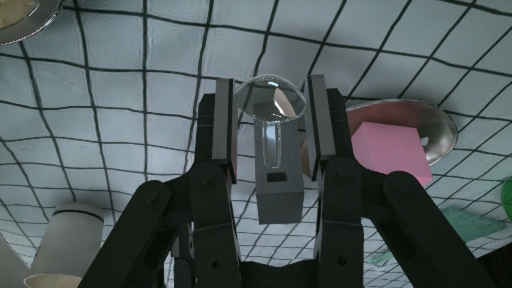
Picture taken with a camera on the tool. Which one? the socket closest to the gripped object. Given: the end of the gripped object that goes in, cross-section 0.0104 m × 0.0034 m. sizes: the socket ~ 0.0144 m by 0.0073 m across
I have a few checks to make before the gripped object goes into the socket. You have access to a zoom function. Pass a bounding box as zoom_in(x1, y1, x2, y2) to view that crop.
zoom_in(210, 90, 310, 190)
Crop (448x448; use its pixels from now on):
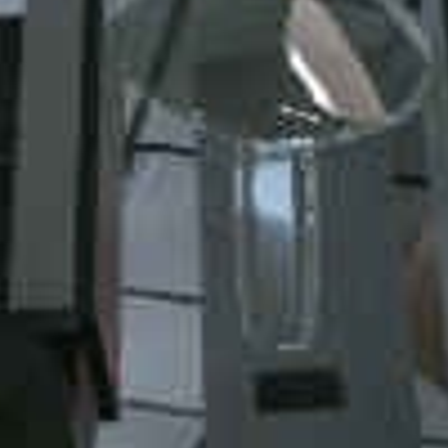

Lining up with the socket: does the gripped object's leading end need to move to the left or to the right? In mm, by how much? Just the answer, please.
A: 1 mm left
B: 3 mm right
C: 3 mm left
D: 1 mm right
B

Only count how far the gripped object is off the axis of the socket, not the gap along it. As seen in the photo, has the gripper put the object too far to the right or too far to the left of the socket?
It has put it too far to the left.

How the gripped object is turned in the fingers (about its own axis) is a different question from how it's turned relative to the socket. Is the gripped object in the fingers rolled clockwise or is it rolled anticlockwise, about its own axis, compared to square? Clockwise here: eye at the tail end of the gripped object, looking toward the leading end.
Clockwise

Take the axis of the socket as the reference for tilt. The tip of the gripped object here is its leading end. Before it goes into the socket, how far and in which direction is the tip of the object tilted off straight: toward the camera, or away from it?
15.4° away from the camera

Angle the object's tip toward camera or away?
toward

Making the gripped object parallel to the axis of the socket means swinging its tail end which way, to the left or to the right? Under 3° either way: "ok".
ok

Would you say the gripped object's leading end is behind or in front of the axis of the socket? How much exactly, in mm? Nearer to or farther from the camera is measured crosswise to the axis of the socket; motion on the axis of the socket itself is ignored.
Behind, 6 mm

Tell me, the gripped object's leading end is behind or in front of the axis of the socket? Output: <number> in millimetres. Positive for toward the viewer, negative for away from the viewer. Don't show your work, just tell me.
-6
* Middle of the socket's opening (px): (298, 389)
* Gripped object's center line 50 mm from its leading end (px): (278, 231)
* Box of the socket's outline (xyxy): [251, 368, 345, 412]
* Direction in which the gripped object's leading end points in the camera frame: [0.04, 0.32, 0.95]
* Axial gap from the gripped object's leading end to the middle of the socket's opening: 6 mm
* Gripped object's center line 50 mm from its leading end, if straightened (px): (273, 137)
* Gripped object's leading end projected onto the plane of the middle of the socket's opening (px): (280, 357)
